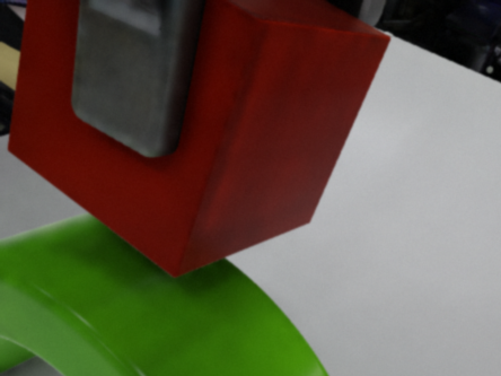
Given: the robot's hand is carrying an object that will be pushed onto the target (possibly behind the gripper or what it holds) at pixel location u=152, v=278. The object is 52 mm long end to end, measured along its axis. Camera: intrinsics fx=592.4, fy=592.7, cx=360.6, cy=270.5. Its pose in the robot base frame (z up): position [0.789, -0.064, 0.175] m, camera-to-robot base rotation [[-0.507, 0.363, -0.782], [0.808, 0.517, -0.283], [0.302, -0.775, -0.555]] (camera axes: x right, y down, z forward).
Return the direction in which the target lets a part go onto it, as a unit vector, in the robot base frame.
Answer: [0.00, 0.00, -1.00]

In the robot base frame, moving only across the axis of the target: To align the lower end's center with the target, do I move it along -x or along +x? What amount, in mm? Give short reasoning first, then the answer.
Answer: Move right ≈ -2.0 mm, along [-0.68, 0.74, 0.00]
Move farther from the camera ≈ -22.6 mm, along [-0.74, -0.68, 0.00]
x: -2.0 × -0.68 + -22.6 × -0.74 = 18.1 mm
So: 18.1 mm +x

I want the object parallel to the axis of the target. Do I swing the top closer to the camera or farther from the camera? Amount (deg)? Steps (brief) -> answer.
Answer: Lower end at [173, 191]
30 mm back along its center line: [207, 73]
If it were straight, that would be at [191, 71]
The difference has a component of 2.9 px farther from the camera
At about 1.68 px/mm, that's 2.9 / 1.68 = 1.7 mm
Its top leans asin(1.7 / 30) = 3° that way, so its lower end points closer to the camera
So: 3 degrees closer

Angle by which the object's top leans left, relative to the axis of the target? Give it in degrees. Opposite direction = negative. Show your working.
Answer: Lower end at [173, 191]
30 mm back along its center line: [207, 73]
If it were straight, that would be at [191, 71]
The difference has a component of 16.3 px right
At about 4.89 px/mm, that's 16.3 / 4.89 = 3.3 mm
Its top leans asin(3.3 / 30) = 6° that way, so its lower end points left
So: -6

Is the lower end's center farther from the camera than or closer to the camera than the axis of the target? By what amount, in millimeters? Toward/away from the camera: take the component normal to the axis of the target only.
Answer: 22.6 mm farther

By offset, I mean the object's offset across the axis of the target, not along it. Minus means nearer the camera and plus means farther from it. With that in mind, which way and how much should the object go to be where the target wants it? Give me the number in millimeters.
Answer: -22.6 mm

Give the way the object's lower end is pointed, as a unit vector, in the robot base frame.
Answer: [0.12, -0.04, -0.99]

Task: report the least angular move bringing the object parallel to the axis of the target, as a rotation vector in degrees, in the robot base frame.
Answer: [3, 7, 0]

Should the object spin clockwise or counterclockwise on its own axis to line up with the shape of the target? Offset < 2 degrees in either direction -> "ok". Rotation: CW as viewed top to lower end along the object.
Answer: ok

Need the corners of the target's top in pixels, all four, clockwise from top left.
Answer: [29, 284], [180, 223], [254, 273], [114, 352]

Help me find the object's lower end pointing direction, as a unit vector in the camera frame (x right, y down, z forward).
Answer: [-0.39, 0.79, 0.47]

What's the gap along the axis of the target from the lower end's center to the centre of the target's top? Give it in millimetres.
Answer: 9.3 mm

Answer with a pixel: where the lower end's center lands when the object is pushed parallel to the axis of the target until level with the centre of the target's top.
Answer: [169, 222]
